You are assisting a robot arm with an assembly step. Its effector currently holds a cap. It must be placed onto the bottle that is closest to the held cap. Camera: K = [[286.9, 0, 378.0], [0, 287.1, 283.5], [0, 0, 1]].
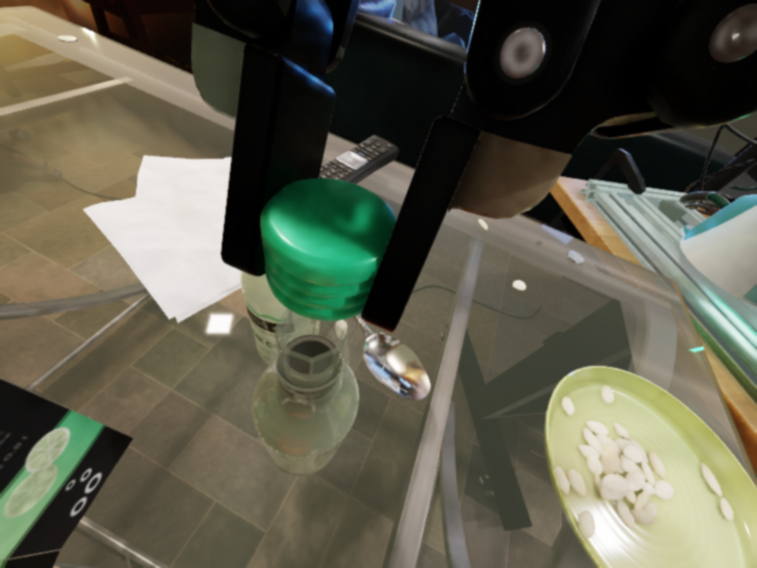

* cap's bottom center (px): [327, 273]
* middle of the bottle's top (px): [312, 328]
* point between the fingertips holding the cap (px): [328, 278]
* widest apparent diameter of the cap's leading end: 117 px
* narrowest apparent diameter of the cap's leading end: 88 px
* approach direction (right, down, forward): [-0.21, 0.60, 0.77]
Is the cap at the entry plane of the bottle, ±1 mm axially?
no
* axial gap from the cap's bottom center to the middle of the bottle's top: 24.0 mm
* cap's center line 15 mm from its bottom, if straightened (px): [333, 223]
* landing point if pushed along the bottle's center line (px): [321, 325]
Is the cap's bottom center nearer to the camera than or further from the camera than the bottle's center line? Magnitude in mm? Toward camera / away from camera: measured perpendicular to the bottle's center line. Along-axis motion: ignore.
further, 1.1 mm
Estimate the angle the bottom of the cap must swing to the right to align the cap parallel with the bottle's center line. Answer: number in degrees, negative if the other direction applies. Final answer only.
0
